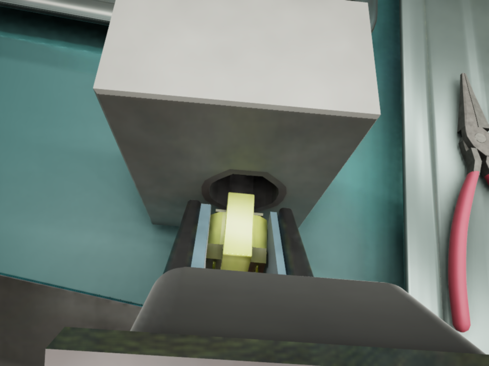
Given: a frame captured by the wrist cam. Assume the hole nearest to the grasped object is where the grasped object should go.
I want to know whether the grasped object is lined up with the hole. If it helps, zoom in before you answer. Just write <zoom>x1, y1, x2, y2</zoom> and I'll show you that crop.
<zoom>140, 110, 320, 290</zoom>
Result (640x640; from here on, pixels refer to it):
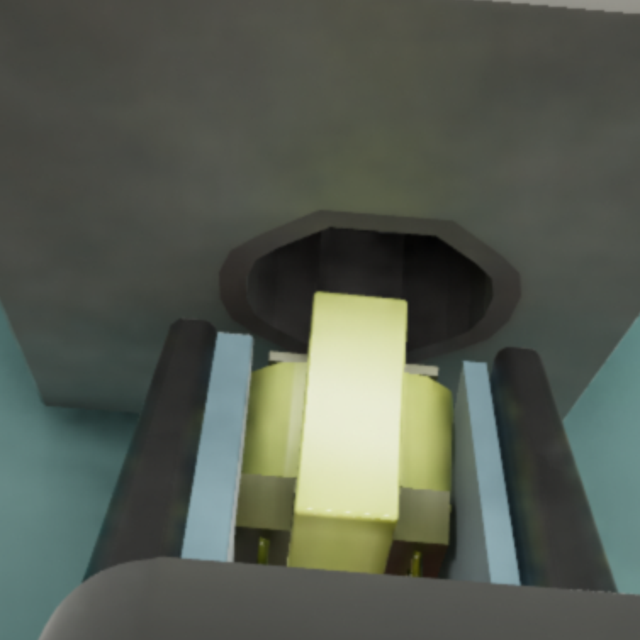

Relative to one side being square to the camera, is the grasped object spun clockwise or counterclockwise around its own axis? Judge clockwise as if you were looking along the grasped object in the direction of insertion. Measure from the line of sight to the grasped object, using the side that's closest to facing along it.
Clockwise

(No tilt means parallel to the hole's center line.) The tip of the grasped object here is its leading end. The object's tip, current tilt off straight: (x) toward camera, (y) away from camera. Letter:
y

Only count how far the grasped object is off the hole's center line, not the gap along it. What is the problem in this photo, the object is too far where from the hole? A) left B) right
A

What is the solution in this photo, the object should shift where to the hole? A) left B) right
B

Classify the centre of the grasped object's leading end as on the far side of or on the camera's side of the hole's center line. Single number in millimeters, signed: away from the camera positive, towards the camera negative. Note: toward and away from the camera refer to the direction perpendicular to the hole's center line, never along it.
2.5

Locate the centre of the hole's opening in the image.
(368, 297)

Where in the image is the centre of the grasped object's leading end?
(349, 367)

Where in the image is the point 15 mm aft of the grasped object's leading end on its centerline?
(338, 518)

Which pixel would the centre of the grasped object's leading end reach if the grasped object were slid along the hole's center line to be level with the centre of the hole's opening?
(352, 306)

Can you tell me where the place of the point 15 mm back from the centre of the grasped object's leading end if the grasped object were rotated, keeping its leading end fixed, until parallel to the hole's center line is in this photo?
(339, 528)
